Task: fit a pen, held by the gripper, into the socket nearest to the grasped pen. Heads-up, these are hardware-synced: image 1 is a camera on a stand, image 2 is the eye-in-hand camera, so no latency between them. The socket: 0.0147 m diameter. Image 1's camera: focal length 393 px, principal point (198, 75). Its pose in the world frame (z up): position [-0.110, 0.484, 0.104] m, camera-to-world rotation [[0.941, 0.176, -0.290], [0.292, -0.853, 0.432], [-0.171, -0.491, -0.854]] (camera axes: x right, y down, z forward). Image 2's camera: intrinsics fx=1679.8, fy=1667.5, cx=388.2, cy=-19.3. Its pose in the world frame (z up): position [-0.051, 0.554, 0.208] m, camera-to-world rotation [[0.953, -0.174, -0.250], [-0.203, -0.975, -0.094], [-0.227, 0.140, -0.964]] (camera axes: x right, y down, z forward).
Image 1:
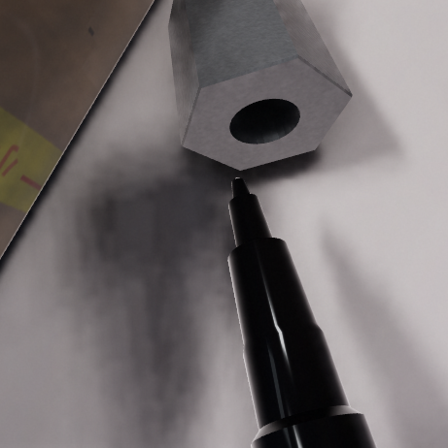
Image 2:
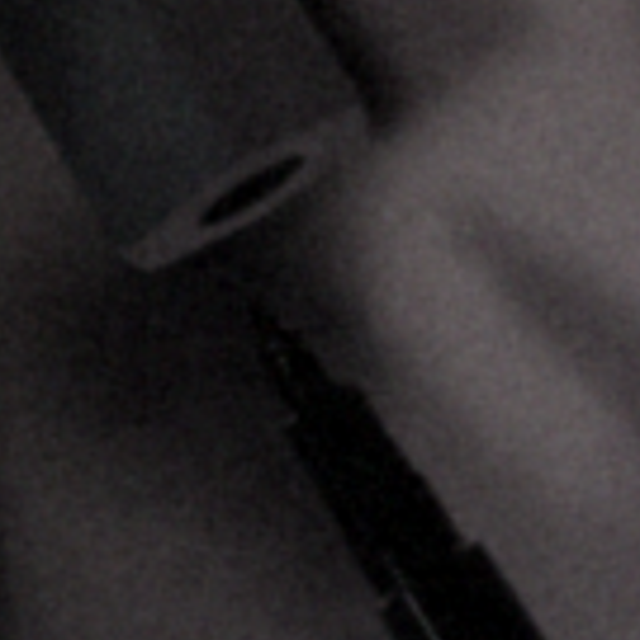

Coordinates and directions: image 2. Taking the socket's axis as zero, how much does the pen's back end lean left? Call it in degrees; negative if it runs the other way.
-1
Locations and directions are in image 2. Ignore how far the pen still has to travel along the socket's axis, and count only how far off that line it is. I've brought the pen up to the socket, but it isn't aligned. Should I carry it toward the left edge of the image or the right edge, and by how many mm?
The right edge, 6.8 mm
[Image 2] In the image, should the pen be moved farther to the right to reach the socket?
Yes
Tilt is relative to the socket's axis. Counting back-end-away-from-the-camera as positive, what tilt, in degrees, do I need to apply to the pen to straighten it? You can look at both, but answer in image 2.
5 degrees
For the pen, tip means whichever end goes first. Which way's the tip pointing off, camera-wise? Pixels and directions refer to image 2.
Away from the camera.
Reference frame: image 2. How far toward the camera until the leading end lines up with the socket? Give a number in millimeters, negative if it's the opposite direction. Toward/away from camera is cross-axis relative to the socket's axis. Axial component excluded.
4.7
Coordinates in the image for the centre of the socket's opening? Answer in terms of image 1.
(264, 122)
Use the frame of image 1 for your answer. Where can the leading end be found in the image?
(236, 177)
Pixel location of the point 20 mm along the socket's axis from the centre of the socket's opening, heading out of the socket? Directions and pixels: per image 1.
(293, 214)
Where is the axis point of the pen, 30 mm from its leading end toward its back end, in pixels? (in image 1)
(288, 362)
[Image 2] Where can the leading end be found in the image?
(250, 300)
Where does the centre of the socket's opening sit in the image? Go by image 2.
(252, 191)
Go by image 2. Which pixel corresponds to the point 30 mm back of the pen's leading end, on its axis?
(393, 523)
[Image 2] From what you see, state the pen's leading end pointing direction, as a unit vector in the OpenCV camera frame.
[-0.55, -0.76, 0.34]
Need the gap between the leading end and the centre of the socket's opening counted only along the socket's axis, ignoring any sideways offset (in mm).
10.0 mm
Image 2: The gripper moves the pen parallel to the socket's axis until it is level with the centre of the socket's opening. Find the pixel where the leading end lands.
(206, 229)
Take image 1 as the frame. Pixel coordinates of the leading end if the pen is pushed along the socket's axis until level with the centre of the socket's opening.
(227, 135)
